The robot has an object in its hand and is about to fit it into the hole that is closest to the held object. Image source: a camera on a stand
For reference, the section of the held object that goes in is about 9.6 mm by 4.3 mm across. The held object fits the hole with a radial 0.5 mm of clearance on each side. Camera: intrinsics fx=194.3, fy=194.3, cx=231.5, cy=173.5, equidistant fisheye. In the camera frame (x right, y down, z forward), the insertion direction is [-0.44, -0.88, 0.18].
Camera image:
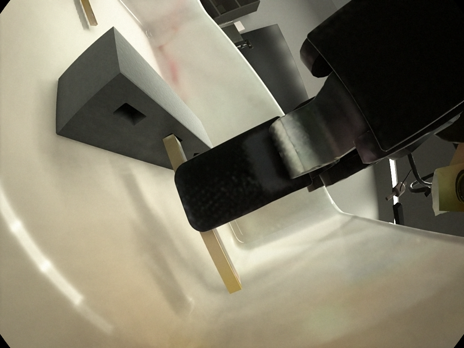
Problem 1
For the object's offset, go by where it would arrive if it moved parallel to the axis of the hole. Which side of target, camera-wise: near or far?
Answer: Near.

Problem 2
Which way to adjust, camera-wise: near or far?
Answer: Far.

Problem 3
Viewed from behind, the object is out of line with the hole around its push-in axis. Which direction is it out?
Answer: Clockwise

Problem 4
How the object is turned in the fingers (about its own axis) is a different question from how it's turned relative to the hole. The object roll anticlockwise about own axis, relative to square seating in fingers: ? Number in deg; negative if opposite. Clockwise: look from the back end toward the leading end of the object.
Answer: -12

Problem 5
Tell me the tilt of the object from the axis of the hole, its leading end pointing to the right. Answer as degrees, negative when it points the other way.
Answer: 1

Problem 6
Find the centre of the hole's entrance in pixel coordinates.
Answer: (172, 140)

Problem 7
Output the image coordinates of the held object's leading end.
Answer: (171, 139)

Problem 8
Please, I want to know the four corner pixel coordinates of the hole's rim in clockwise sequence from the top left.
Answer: (160, 140), (171, 132), (183, 140), (172, 146)

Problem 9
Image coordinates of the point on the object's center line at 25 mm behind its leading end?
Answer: (196, 202)

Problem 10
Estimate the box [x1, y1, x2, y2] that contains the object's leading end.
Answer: [162, 132, 179, 146]

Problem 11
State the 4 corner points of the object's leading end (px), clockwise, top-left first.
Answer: (162, 137), (172, 132), (179, 141), (170, 146)

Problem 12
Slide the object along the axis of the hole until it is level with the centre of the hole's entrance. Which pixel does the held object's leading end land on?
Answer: (168, 133)
